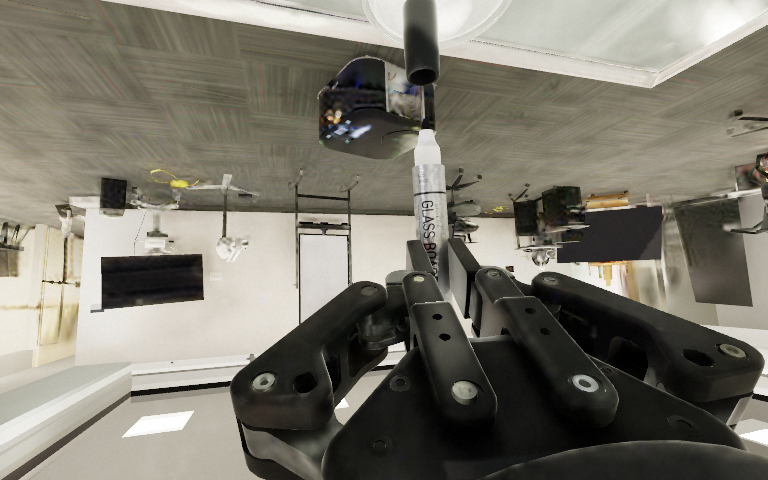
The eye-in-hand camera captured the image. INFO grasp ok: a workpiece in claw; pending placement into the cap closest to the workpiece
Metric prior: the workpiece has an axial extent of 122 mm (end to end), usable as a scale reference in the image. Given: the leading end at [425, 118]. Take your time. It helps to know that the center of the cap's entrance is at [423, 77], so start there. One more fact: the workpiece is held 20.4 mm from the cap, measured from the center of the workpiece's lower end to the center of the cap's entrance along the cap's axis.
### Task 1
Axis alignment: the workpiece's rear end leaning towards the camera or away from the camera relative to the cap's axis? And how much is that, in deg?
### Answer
Away, 6 deg
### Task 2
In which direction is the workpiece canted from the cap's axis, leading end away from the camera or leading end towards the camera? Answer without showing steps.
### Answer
Towards
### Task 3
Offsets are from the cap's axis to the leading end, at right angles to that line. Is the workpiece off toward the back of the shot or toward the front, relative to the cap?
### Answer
Toward the back
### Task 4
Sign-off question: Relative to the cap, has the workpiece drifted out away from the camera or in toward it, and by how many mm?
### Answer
Out away from the camera, 1.7 mm
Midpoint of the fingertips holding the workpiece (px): [432, 257]
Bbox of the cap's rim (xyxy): [409, 68, 436, 85]
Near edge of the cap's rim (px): [422, 69]
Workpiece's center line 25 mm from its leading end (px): [428, 169]
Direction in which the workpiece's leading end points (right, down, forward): [-0.06, -1.00, 0.03]
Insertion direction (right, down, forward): [-0.04, -0.99, 0.13]
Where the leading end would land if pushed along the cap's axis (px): [423, 79]
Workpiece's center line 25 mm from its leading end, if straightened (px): [427, 167]
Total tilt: 6 deg
